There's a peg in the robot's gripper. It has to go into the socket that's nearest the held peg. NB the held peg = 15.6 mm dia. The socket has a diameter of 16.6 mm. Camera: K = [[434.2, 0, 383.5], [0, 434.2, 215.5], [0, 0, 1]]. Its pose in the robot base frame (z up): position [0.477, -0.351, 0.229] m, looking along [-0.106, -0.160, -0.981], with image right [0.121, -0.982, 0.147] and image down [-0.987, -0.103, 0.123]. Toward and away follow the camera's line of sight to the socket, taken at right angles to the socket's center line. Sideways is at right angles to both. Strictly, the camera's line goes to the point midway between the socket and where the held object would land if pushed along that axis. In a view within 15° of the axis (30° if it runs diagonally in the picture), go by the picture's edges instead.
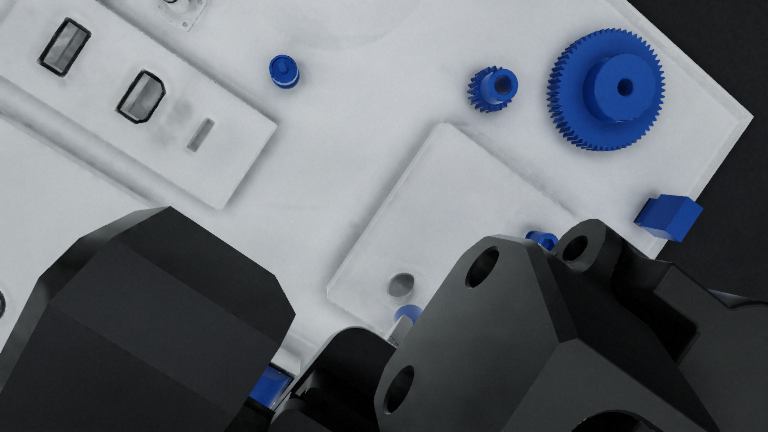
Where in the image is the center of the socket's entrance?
(403, 289)
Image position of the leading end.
(409, 320)
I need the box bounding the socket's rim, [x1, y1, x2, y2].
[387, 272, 419, 305]
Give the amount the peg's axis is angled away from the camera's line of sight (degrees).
23.5
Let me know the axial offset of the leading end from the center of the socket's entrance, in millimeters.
21.2
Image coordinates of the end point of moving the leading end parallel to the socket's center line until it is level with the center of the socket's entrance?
(401, 305)
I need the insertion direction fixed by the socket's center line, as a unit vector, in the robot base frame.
[0.00, 0.00, -1.00]
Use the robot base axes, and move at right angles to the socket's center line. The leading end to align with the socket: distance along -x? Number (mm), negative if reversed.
-8.5
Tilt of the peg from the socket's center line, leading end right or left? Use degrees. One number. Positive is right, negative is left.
5.5
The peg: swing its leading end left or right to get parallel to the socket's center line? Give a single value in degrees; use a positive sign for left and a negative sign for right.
5.5
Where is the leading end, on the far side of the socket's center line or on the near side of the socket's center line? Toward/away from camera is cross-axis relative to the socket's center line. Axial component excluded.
far side
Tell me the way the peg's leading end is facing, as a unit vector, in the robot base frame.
[0.04, -0.09, -1.00]
